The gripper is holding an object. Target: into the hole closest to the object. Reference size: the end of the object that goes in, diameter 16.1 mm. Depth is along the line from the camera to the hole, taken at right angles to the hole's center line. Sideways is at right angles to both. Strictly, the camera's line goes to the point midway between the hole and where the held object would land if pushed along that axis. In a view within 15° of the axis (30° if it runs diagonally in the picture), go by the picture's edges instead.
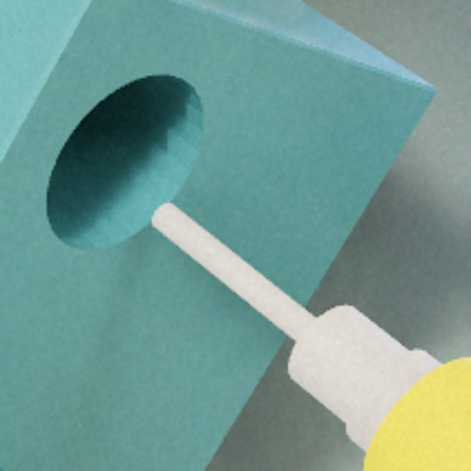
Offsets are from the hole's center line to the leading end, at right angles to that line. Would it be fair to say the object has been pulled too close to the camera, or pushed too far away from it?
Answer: pushed
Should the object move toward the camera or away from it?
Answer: toward
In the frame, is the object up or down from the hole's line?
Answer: It's down from the line in the frame.
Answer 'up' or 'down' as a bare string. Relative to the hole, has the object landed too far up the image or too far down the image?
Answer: down
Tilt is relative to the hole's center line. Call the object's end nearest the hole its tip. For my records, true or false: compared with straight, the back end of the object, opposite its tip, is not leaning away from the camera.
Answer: False
